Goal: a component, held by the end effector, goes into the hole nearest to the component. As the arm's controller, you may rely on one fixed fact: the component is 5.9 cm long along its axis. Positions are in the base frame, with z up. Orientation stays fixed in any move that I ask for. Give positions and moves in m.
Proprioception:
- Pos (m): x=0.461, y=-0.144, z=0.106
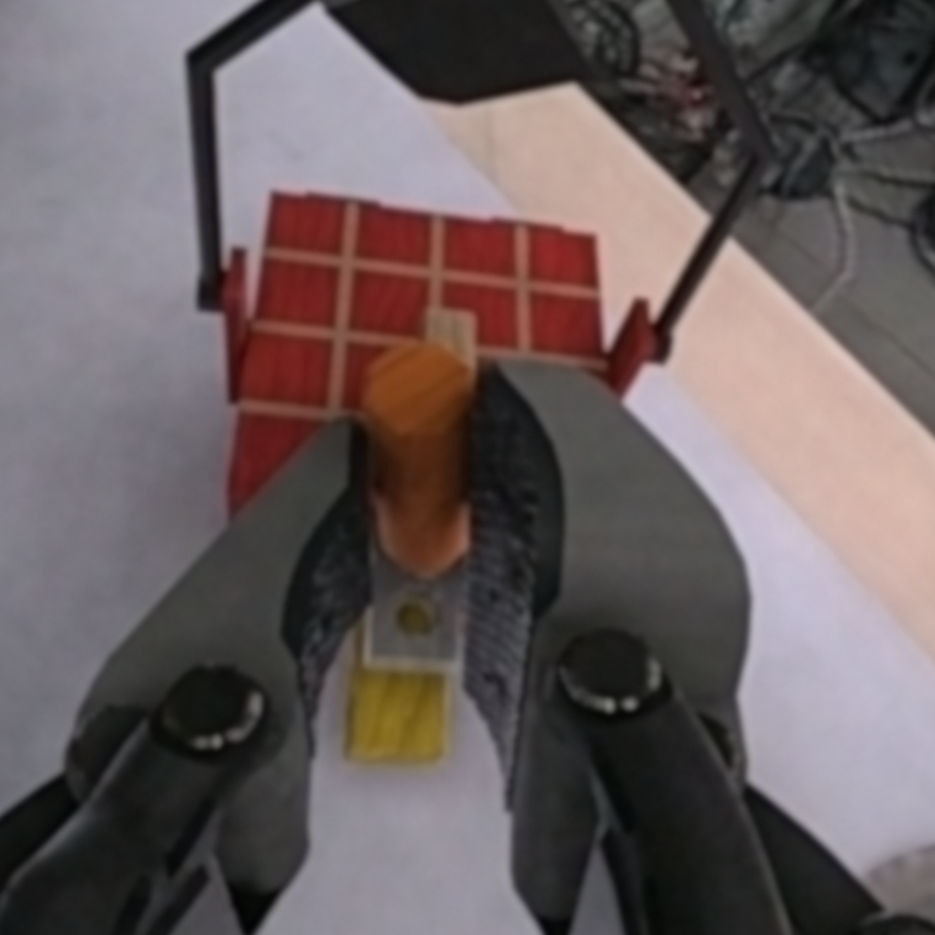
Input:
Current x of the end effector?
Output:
0.461
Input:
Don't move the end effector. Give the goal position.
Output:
x=0.461, y=-0.144, z=0.106
